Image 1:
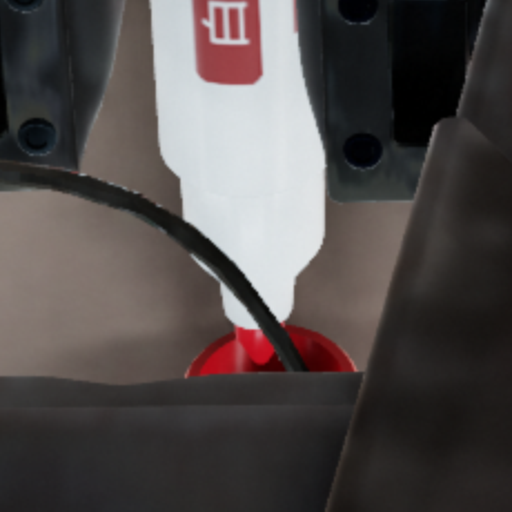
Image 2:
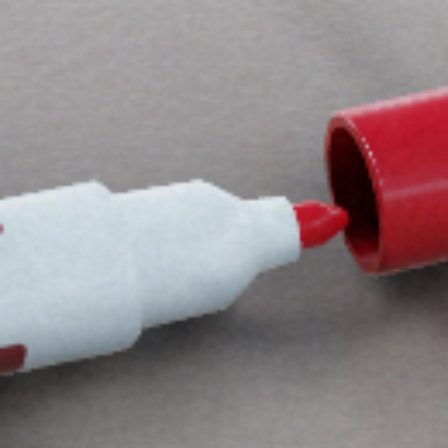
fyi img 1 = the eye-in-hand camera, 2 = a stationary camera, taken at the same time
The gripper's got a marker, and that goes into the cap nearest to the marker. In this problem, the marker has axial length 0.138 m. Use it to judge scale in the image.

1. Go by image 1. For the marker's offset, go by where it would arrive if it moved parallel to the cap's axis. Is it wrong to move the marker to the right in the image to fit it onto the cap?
No
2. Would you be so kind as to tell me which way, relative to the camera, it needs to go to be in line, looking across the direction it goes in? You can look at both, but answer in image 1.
Toward the camera
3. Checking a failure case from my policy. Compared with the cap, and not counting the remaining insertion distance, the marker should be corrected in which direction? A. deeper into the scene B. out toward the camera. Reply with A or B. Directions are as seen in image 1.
B
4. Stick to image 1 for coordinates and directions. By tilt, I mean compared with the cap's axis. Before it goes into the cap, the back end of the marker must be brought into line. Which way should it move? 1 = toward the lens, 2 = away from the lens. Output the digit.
2
